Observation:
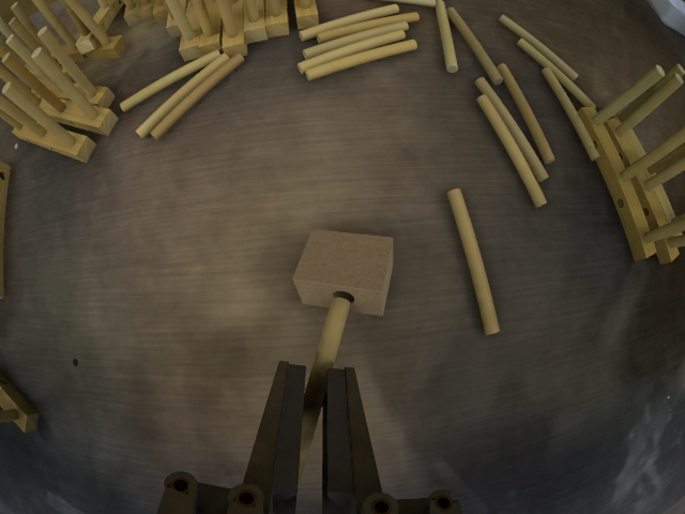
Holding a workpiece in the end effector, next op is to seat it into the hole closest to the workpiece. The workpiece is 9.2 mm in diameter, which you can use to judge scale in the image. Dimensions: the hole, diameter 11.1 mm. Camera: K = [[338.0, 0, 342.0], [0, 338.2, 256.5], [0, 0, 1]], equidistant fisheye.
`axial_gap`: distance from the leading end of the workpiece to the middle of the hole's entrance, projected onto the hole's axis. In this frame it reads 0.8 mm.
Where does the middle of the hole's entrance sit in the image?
[343, 297]
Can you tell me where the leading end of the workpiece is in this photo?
[341, 300]
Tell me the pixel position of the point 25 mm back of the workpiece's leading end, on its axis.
[328, 347]
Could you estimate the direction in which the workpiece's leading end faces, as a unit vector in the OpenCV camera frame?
[0.25, -0.84, 0.47]
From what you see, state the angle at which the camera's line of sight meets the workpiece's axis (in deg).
69
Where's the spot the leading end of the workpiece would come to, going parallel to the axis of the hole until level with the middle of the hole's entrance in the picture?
[342, 299]
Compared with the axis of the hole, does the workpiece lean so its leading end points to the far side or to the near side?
Near side
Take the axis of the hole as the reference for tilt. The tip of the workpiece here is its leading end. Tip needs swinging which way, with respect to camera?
Away from the camera.
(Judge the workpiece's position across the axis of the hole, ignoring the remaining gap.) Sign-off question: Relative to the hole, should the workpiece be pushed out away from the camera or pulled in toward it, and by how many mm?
In toward the camera, 3 mm
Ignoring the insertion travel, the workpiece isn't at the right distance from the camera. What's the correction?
Bring it closer to the camera.
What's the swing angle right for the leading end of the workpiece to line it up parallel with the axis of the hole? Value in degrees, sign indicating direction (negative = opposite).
0
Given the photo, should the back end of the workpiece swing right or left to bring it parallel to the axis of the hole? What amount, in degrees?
0°
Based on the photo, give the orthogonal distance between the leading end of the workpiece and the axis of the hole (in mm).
3
